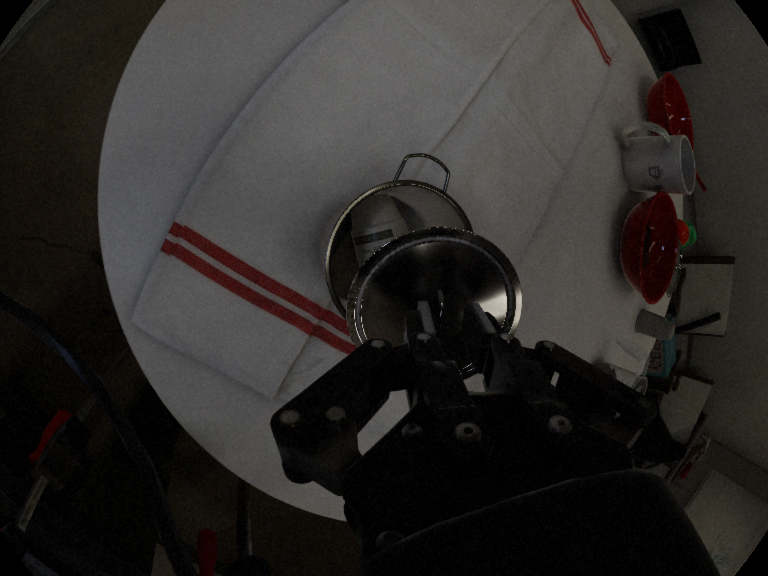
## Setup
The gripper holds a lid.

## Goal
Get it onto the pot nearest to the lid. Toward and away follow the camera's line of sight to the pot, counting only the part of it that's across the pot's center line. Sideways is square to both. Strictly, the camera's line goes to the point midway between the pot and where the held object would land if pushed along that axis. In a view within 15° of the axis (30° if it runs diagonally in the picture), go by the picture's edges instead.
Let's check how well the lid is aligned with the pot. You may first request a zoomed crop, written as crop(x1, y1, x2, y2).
crop(180, 100, 590, 510)
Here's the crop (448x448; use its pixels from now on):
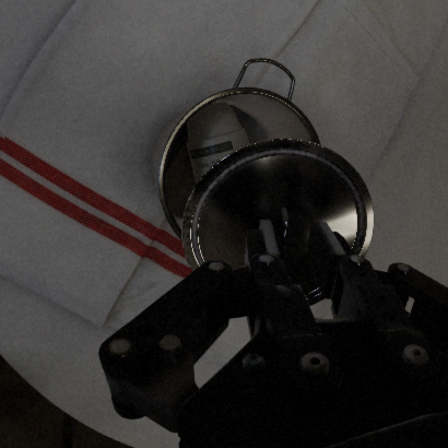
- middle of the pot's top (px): (250, 179)
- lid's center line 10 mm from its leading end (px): (282, 243)
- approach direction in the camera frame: [-0.32, -0.22, 0.92]
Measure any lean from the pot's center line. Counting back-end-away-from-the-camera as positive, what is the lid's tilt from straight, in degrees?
-13 degrees
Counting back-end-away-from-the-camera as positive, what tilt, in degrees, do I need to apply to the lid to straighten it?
13 degrees
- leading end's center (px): (280, 234)
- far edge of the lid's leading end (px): (341, 270)
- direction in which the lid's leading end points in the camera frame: [0.02, -0.38, 0.92]
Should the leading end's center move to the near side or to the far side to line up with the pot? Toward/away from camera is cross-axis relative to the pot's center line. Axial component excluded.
near side
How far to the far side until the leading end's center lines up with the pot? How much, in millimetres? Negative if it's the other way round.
-21.7
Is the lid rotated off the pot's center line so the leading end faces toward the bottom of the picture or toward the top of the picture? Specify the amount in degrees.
17° up
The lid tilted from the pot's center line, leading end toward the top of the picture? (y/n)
yes
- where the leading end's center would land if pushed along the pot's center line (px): (266, 225)
